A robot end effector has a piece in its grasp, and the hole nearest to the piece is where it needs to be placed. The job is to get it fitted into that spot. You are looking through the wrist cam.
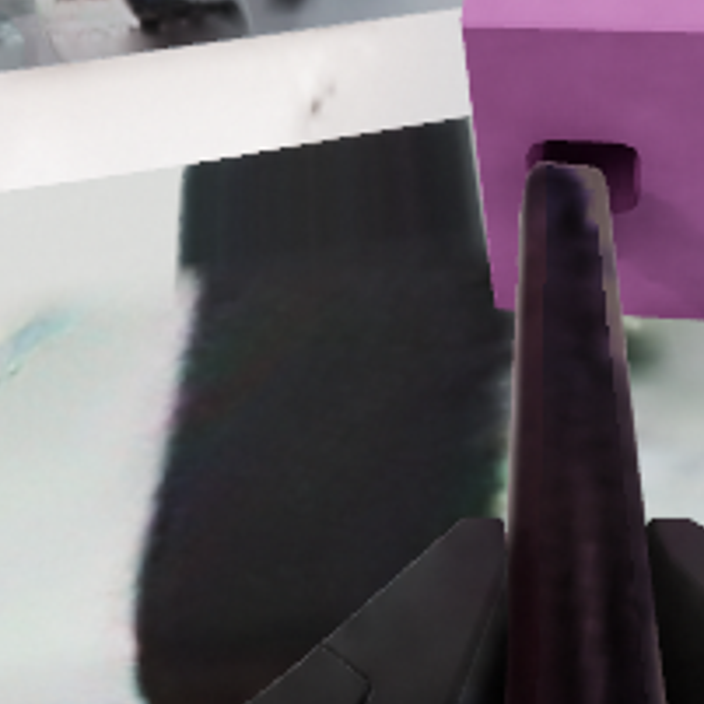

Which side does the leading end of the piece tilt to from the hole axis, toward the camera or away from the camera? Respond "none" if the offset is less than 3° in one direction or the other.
Away

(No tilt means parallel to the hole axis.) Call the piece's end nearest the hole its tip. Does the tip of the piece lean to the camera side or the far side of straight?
It leans to the far side, by 11°.

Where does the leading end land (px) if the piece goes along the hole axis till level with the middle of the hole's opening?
(563, 178)

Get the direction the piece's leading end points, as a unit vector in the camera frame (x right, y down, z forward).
[0.03, -0.73, 0.68]

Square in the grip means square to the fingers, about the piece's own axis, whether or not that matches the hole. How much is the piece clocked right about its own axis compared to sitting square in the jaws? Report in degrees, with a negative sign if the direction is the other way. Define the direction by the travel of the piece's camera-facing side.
6

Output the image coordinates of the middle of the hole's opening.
(583, 178)

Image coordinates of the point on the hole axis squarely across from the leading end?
(582, 190)

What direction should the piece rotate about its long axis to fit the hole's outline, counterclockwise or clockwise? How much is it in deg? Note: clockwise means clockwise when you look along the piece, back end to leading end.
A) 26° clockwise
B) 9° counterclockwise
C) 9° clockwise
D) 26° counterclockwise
B

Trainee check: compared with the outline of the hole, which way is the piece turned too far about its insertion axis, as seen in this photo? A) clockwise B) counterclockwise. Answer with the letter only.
A

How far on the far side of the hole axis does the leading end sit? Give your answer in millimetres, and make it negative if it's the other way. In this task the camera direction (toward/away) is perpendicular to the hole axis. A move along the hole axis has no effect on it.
0.4

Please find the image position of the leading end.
(562, 190)

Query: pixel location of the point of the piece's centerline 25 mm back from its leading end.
(566, 320)

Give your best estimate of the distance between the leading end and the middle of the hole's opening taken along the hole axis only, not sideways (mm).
2.1

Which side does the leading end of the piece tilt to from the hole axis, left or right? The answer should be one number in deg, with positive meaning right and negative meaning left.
-6
